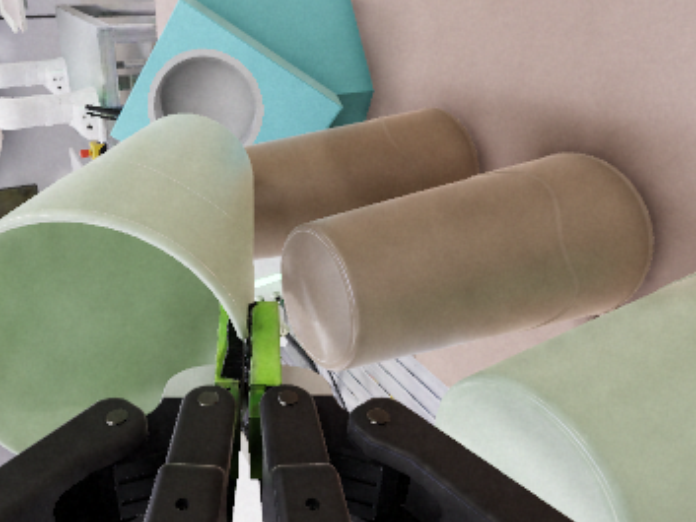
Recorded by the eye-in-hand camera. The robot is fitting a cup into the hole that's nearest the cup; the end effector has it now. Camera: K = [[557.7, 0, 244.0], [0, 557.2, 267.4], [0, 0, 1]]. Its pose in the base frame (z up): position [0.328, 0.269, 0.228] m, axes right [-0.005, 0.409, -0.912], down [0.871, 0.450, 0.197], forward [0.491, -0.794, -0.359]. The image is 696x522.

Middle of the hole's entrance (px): (205, 110)
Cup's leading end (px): (189, 177)
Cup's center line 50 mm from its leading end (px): (170, 213)
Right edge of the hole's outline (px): (256, 110)
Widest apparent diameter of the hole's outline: 106 px
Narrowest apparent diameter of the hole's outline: 101 px
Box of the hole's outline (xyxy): [153, 56, 256, 160]

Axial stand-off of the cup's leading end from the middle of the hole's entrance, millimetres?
Can't tell exactly from nearly end-on: probably 102 to 143 mm. A side view would help.
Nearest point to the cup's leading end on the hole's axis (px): (185, 165)
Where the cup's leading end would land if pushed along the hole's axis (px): (208, 119)

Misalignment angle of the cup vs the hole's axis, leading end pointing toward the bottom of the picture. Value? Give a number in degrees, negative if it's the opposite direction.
+2

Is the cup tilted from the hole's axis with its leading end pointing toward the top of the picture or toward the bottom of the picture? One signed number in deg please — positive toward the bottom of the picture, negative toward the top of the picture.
+2

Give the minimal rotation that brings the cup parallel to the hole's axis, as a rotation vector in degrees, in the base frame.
[-3, 1, -1]

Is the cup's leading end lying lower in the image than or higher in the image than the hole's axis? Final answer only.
Lower

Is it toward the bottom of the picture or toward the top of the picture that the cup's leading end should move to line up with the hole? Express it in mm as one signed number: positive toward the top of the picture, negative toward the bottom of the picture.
+6.3

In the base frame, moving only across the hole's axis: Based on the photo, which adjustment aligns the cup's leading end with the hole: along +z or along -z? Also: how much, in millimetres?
+z, 1.7 mm

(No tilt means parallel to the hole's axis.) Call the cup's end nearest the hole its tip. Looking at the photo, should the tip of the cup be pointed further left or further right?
It should be pointed further left.

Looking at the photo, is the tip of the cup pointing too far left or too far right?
It's pointing too far right.

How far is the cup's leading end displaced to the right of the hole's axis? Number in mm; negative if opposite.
+1.8

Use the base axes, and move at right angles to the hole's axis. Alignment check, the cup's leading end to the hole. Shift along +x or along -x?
-x
